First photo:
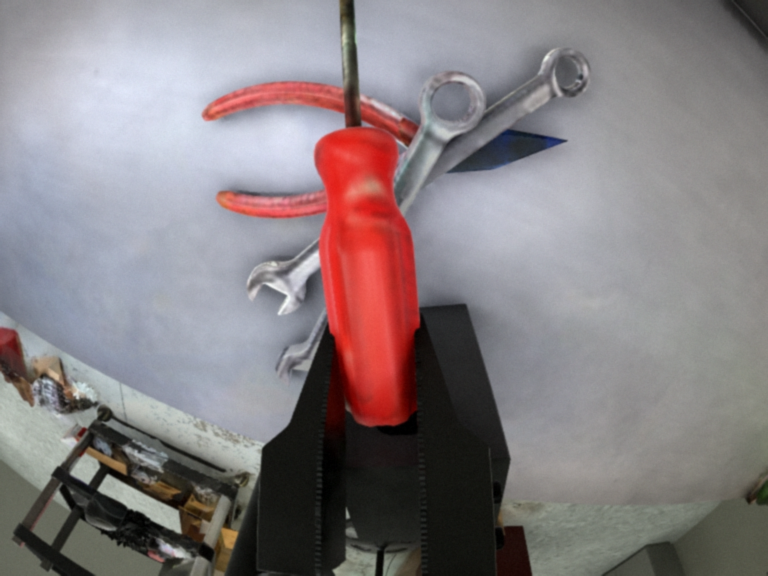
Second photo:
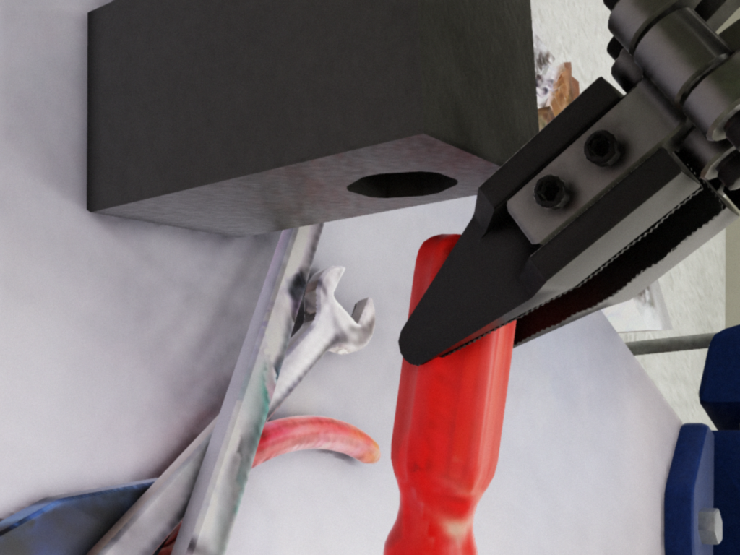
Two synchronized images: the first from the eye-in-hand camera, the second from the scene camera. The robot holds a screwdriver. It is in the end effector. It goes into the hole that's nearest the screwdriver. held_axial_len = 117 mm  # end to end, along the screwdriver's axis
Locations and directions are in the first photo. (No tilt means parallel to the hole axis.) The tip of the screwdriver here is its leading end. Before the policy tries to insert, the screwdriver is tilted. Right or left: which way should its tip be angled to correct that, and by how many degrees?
Right, 2 degrees
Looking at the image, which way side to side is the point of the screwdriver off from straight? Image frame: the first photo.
Left
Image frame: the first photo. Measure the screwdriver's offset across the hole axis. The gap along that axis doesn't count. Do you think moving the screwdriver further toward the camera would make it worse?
Yes
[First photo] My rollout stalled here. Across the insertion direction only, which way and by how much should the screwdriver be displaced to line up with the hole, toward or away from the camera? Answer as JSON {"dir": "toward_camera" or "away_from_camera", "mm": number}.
{"dir": "away_from_camera", "mm": 12.8}
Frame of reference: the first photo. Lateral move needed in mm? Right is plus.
5.6 mm
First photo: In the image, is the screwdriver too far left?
Yes
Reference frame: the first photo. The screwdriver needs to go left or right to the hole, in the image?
Right
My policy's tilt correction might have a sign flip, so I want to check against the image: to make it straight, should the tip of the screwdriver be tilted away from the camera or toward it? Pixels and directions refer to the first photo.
The tip should be tilted away from the camera.
